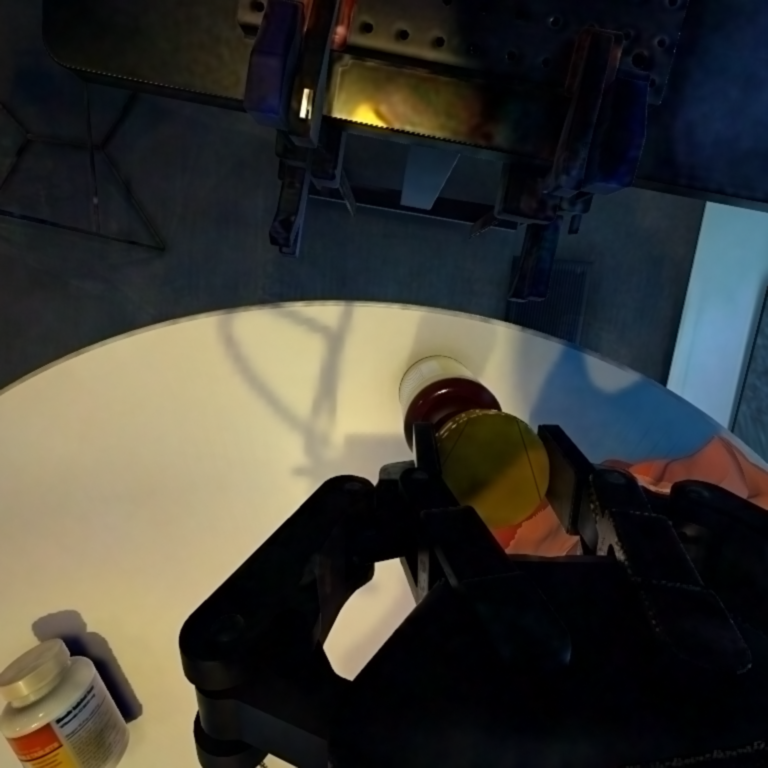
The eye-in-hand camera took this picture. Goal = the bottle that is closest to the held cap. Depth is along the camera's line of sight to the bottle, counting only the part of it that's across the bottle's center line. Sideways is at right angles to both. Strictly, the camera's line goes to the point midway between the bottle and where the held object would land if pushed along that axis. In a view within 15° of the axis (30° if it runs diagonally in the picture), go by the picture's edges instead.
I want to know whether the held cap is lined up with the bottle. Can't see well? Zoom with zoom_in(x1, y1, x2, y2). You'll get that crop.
zoom_in(360, 330, 600, 570)
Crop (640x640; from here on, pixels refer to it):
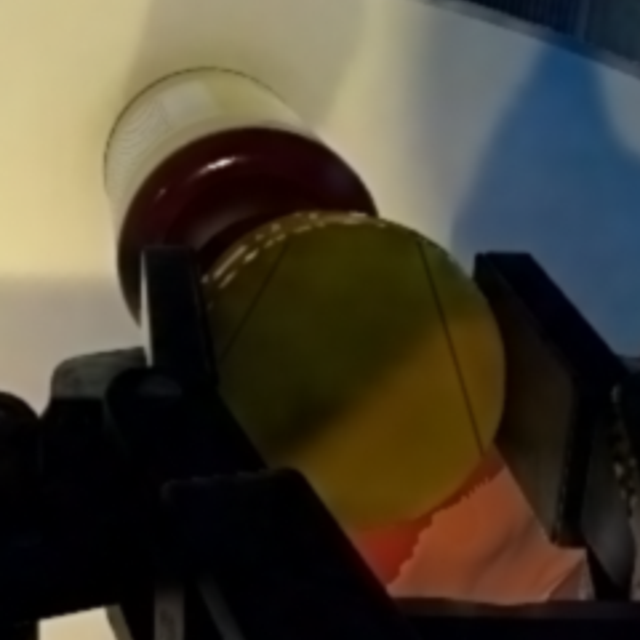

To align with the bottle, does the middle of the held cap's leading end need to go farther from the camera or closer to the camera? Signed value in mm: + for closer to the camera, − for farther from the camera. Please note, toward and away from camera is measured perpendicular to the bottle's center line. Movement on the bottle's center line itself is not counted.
-3.0

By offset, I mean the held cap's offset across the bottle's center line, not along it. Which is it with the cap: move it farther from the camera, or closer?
Move it farther from the camera, 3.0 mm.

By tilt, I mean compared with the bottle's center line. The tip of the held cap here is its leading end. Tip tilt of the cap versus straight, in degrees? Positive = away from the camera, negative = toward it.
+9°

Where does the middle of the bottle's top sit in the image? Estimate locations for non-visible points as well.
(276, 309)

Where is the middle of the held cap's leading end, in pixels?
(325, 353)

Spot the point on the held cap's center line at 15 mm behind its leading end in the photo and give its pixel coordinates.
(350, 378)

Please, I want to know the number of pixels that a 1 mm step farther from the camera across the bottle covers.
5.8

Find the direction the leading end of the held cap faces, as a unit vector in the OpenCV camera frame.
[0.01, -0.04, 1.00]

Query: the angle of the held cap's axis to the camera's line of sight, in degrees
17°

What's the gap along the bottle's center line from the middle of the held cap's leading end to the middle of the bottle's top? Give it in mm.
29.2 mm

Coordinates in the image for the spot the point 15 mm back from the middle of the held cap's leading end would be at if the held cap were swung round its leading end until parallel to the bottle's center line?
(351, 398)

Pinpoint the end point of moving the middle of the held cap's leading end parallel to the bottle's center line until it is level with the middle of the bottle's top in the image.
(287, 284)

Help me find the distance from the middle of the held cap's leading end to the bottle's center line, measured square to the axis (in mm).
4.6 mm
